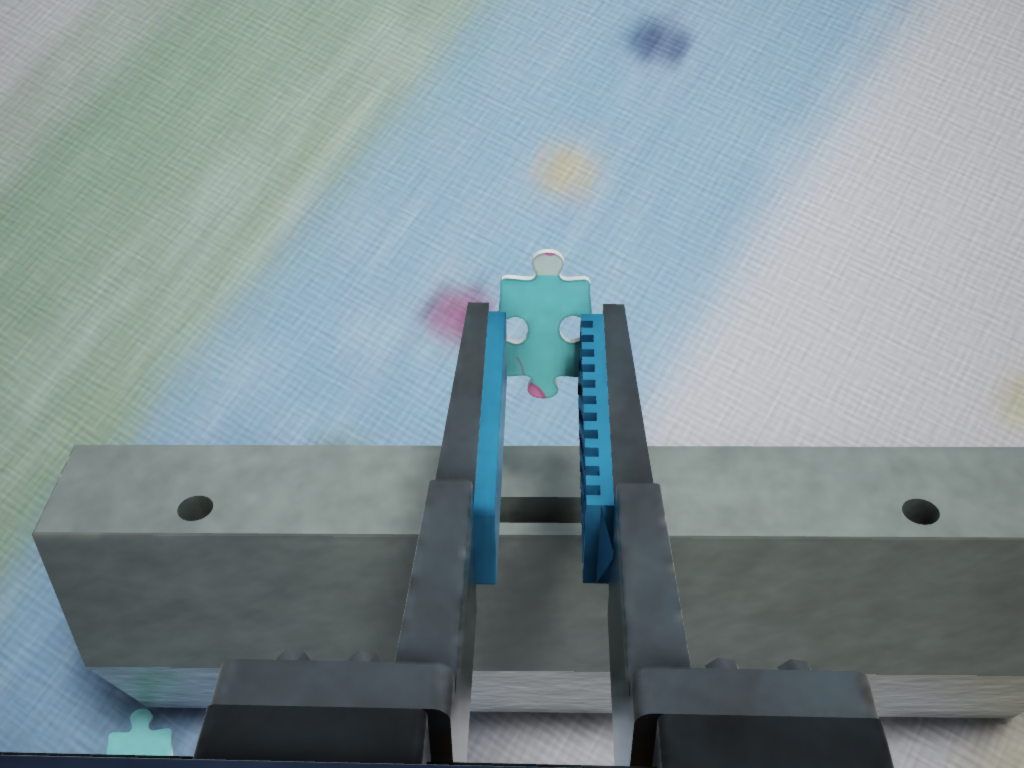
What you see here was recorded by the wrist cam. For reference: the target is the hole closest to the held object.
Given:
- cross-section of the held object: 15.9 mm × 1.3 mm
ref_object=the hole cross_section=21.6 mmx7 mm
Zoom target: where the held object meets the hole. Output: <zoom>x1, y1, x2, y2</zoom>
<zoom>340, 200, 730, 590</zoom>
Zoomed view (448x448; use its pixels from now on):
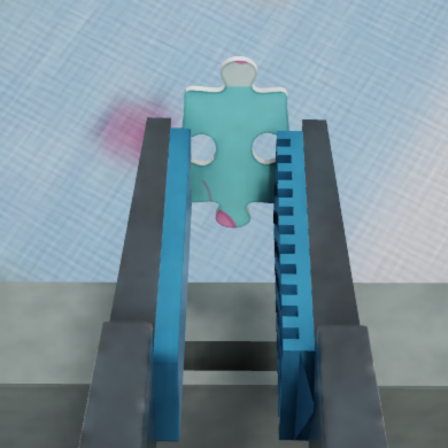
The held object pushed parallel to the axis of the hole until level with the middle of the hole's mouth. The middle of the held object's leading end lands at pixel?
[234, 352]
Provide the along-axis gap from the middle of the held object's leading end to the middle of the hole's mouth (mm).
27.8 mm
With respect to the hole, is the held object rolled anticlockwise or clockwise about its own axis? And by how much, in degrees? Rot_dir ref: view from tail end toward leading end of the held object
0°
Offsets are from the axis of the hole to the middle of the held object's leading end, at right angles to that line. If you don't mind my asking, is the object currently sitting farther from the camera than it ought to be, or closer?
farther
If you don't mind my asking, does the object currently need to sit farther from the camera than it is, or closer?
closer
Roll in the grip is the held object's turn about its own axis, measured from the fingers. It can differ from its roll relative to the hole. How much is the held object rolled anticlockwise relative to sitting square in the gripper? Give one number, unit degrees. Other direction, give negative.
0
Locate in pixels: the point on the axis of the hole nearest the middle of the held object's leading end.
[245, 228]
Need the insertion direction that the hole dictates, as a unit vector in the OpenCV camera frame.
[0.02, 0.78, 0.63]
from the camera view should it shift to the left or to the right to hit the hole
to the right
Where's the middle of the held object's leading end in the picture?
[232, 225]
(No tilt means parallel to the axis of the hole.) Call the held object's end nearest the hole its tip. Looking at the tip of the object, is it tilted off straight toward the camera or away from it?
Toward
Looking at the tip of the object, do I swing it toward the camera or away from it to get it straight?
Away
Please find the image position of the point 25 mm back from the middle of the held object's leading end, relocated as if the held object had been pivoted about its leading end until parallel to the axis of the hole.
[231, 92]
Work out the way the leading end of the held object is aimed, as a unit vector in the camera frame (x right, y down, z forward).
[0.00, 0.83, 0.56]
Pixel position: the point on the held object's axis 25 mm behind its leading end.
[236, 84]
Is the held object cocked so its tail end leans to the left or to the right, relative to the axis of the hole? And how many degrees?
right, 1°
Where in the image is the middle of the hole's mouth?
[245, 355]
